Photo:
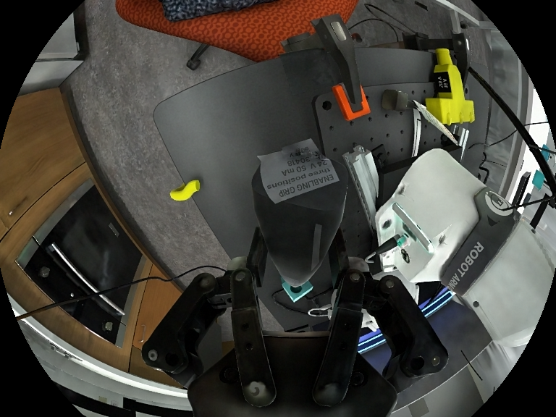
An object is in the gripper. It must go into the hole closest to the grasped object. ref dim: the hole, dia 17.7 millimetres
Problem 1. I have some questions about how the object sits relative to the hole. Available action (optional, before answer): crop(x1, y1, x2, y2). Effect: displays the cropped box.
crop(240, 230, 340, 330)
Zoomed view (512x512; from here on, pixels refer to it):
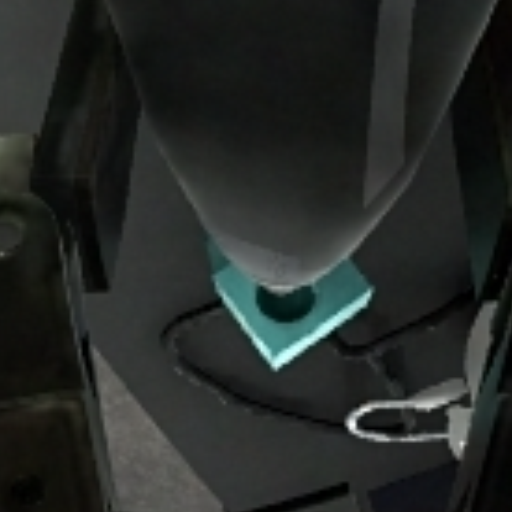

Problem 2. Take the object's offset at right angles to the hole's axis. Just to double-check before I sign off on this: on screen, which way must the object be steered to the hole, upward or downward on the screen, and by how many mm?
Downward, 2.7 mm

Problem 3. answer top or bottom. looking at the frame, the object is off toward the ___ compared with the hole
top

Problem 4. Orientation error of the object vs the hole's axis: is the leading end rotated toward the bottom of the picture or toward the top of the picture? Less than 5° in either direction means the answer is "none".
none

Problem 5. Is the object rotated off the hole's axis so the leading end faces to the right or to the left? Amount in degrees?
1° left

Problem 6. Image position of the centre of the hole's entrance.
(285,292)

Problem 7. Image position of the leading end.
(280,277)

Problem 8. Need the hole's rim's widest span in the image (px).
63

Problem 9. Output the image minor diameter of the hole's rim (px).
60

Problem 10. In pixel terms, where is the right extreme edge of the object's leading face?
(299,276)

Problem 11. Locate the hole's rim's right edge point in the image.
(317,291)

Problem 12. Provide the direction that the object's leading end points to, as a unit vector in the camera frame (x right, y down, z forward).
[0.06, 0.57, 0.82]

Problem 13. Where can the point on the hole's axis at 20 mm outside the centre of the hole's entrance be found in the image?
(285,279)

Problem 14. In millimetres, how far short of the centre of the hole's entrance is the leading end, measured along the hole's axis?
Can't tell exactly when looking along the axis: about 0 to 20 mm. A side view would help.

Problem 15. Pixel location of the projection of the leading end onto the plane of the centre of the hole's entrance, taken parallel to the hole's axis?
(280,283)
